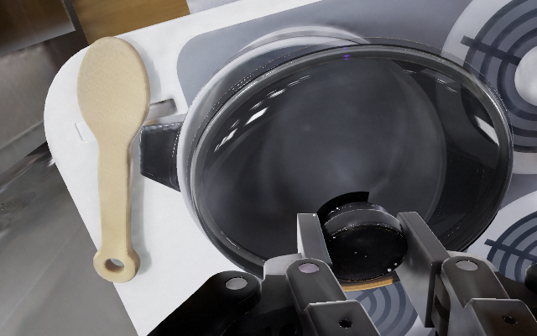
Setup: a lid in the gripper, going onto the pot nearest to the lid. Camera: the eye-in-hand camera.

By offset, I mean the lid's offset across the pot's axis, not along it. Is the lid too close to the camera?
Yes.
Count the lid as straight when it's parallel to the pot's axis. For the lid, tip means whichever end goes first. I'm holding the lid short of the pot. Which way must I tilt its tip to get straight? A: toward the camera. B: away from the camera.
B
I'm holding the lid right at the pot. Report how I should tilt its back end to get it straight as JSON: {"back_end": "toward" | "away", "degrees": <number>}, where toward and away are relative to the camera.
{"back_end": "toward", "degrees": 19.0}
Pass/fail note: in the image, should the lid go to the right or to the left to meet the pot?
To the left
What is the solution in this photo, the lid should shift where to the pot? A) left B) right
A
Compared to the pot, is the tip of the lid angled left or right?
Left.
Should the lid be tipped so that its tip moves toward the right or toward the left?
Its tip should move toward the right.
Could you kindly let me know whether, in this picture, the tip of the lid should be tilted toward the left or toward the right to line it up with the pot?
The tip should be tilted toward the right.
